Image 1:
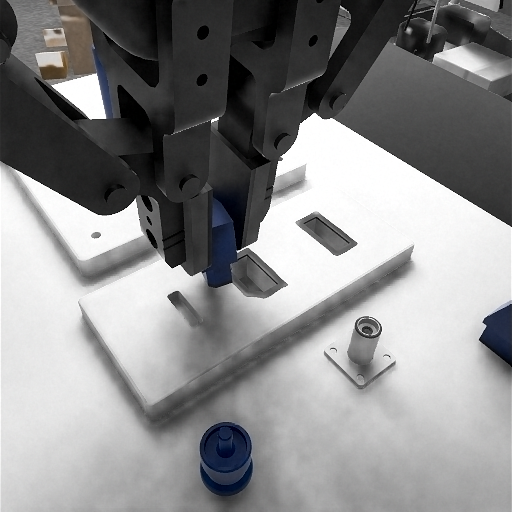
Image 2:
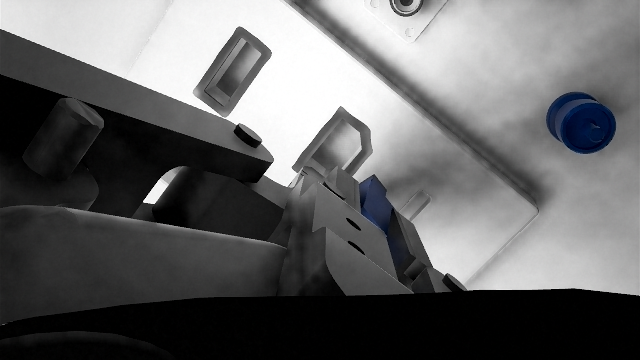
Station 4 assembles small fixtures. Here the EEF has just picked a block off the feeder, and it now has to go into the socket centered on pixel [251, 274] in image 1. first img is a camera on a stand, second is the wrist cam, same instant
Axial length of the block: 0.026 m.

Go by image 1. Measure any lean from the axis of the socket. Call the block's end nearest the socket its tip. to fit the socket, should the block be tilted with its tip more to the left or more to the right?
left
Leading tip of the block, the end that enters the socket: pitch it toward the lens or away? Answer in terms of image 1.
Away
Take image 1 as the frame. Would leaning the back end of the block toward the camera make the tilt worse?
No
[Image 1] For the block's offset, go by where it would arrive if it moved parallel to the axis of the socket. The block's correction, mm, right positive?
13.1 mm
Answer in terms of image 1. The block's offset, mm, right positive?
-13.1 mm
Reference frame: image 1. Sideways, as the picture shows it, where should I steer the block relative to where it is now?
Further right
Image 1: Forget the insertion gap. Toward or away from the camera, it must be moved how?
Away from the camera
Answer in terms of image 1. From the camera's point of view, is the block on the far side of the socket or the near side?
The near side
